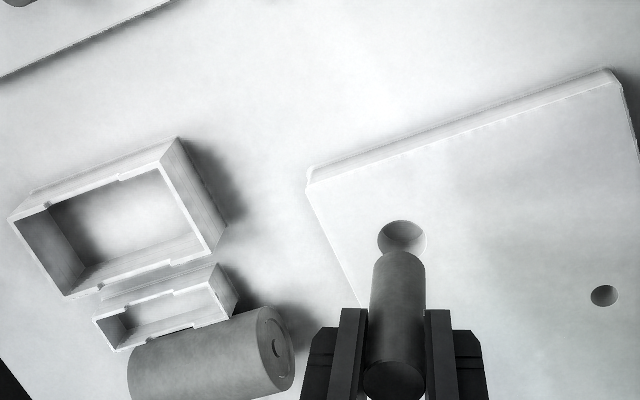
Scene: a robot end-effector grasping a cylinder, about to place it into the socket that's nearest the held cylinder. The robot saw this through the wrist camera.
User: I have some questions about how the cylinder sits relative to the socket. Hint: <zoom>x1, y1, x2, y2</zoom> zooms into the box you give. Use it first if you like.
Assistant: <zoom>240, 80, 560, 400</zoom>
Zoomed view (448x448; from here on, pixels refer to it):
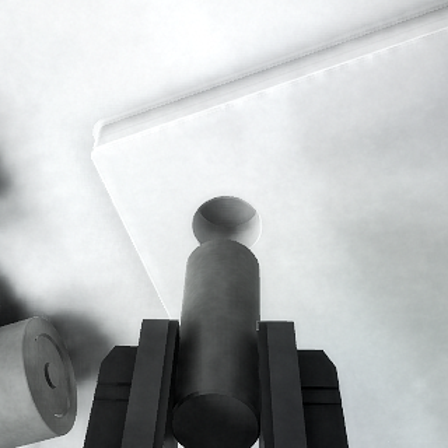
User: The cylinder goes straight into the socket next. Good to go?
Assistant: Not yet. Shift the cylinder 7.4 mm further from the camera. Then slide it straight in.
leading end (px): (222, 268)
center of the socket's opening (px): (226, 226)
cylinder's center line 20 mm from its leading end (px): (220, 324)
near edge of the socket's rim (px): (228, 196)
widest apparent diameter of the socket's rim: 68 px
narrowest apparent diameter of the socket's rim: 58 px
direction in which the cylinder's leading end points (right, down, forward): [0.12, -0.47, 0.87]
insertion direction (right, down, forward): [0.12, -0.46, 0.88]
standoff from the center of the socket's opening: 30.5 mm
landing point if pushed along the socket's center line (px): (226, 200)
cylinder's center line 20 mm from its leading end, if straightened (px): (220, 324)
